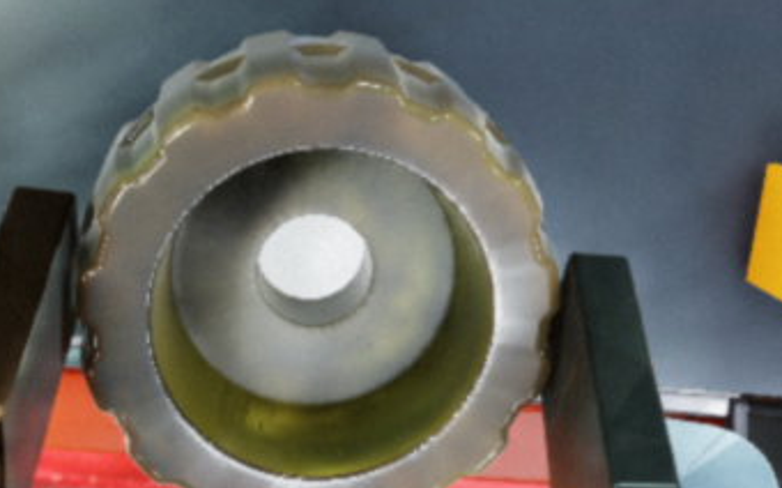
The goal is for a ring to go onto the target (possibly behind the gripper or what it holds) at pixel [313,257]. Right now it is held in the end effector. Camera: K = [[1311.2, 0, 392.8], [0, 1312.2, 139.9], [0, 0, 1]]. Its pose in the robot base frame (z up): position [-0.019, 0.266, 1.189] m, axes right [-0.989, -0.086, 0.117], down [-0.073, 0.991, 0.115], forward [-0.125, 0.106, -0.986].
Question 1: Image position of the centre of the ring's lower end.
(310, 245)
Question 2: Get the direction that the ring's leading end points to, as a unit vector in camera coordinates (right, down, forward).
[-0.11, -0.19, 0.97]
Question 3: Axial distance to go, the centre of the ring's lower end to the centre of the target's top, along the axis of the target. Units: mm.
Hard to tell from nearly end-on: roughly 0 to 20 mm. A side view would settle it.
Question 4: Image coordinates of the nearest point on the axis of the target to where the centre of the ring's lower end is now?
(314, 261)
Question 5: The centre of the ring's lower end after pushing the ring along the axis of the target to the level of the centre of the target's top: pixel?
(308, 240)
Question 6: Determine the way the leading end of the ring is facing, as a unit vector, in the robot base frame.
[0.00, -0.08, -1.00]
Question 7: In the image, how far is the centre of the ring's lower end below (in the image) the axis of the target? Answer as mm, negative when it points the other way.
-2
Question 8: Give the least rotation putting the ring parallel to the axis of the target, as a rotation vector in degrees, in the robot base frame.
[4, 0, 0]
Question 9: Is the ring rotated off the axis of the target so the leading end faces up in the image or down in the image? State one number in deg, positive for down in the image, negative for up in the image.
-4
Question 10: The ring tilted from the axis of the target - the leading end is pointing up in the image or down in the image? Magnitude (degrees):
4° up
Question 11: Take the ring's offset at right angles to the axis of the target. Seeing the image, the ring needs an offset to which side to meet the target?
The right
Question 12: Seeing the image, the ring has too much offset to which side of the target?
The left
